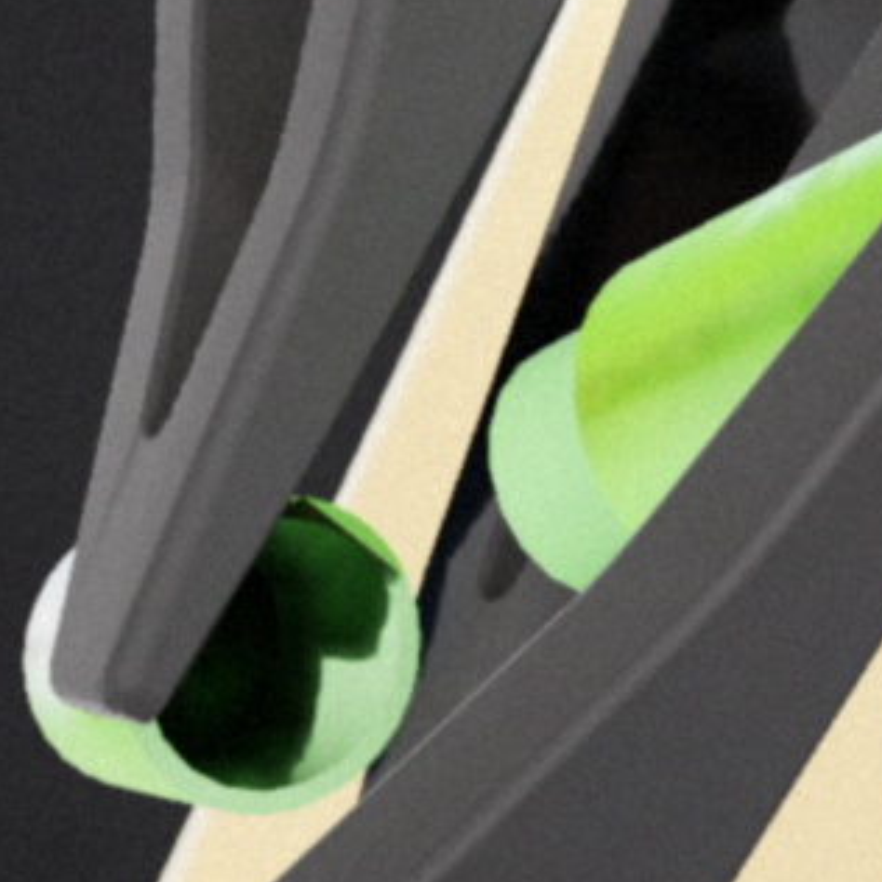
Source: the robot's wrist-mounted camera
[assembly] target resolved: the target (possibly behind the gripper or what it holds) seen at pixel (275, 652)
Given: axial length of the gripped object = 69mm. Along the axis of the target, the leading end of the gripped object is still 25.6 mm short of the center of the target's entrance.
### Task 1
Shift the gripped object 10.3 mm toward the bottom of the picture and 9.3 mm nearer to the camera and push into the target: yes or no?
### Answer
No. Swing the gripped object's back end 14 degrees toward the bottom of the picture and 13 degrees nearer to the camera, pivoting on its leading end. Then make that move, and guide it straight in.
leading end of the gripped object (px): (594, 467)
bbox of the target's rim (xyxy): [143, 517, 399, 791]
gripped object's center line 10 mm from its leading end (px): (707, 416)
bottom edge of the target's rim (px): (266, 791)
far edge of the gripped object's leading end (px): (693, 476)
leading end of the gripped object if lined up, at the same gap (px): (432, 663)
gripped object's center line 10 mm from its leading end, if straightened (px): (675, 460)
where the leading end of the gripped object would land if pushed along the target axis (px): (424, 481)
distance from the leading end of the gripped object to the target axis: 13.9 mm
